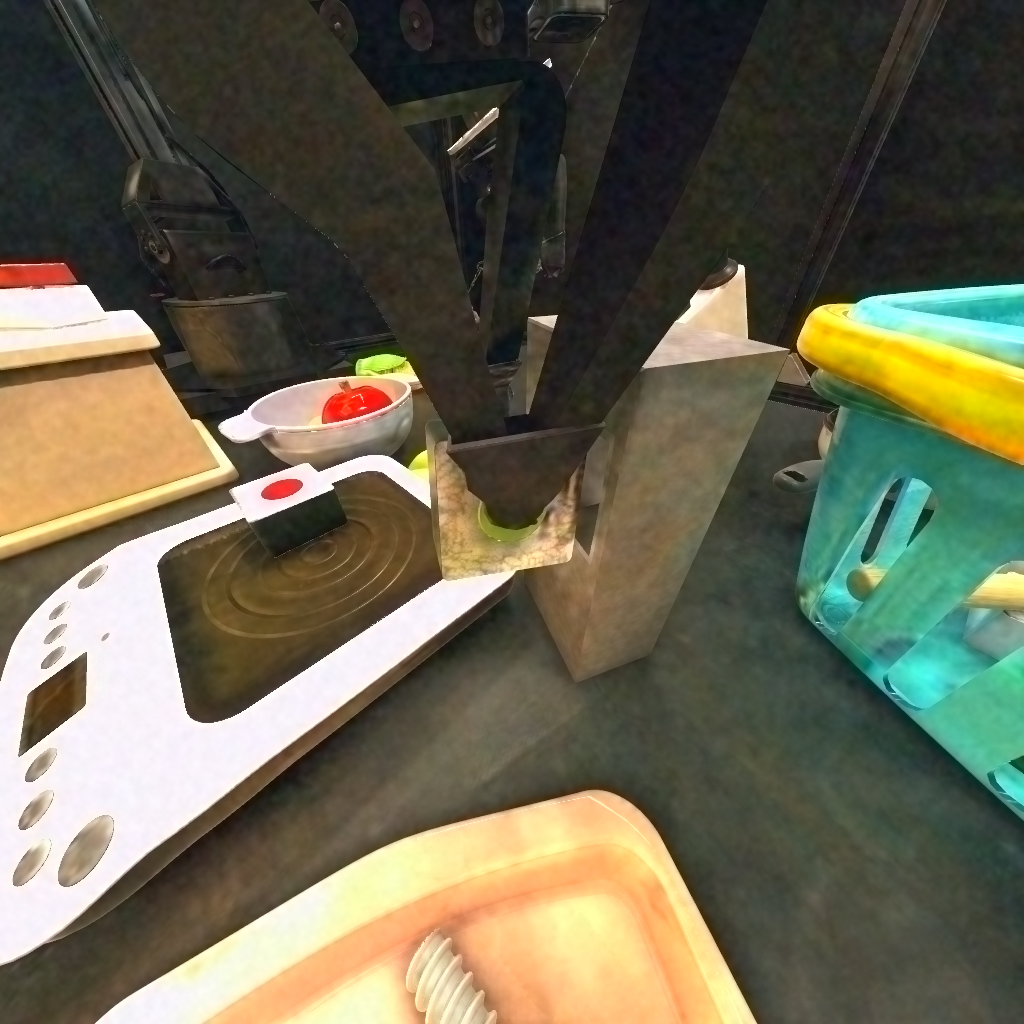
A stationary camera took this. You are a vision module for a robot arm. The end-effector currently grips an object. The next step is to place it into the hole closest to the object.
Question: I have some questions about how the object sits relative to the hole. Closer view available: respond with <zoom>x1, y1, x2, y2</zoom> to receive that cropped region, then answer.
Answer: <zoom>390, 320, 690, 620</zoom>
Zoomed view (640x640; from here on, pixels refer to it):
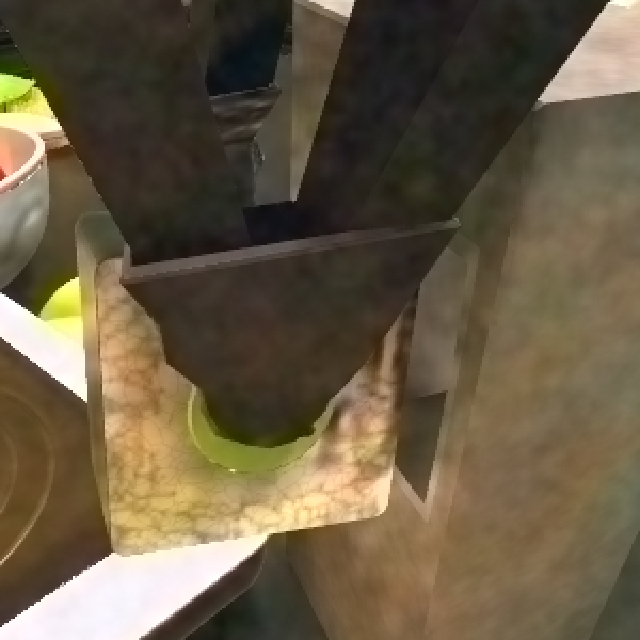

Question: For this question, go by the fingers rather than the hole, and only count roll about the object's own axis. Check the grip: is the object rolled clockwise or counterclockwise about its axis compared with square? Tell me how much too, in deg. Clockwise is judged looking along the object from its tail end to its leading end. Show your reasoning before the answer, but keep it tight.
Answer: Across its leading end, its midline runs from (353, 474) to (383, 224)
Square in the fingers, that would run from (343, 459) to (398, 234)
So it's rolled about 12° counterclockwise
=> 12° counterclockwise

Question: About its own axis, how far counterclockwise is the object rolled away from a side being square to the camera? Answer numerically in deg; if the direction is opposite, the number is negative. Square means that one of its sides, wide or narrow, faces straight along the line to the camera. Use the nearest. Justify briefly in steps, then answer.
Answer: Across its leading end, its midline runs from (353, 474) to (383, 224)
Square to the camera, that would run from (378, 493) to (356, 224)
So it's rolled about 25° clockwise
=> -25

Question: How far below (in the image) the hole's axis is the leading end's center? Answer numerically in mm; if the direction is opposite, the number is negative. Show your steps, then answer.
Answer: Leading end at (367, 359), hole at (401, 353)
Gap along the axis ≈ 5.2 mm
Pushed straight in, it lands at (401, 352)
Its miss has a component of 0.8 px up in the image
Scale that way ≈ 7.14 px/mm
Offset = 0.8 / 7.14 = 0.1 mm
=> -0.1

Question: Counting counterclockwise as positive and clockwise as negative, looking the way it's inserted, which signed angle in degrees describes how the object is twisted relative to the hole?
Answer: 10°

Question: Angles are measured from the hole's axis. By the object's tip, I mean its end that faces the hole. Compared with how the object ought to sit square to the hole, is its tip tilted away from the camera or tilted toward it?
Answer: Away from the camera

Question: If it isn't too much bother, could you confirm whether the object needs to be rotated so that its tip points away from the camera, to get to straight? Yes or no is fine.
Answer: No

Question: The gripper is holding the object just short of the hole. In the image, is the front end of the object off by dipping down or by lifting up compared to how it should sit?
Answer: down

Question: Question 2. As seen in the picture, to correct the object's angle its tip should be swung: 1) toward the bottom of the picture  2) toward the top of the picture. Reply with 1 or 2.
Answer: 2
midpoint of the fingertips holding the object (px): (234, 364)
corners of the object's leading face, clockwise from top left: (348, 206), (426, 245), (386, 515), (326, 440)
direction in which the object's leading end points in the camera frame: [0.95, -0.10, 0.29]
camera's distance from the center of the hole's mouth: 10.4 cm
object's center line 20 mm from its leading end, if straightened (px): (229, 390)
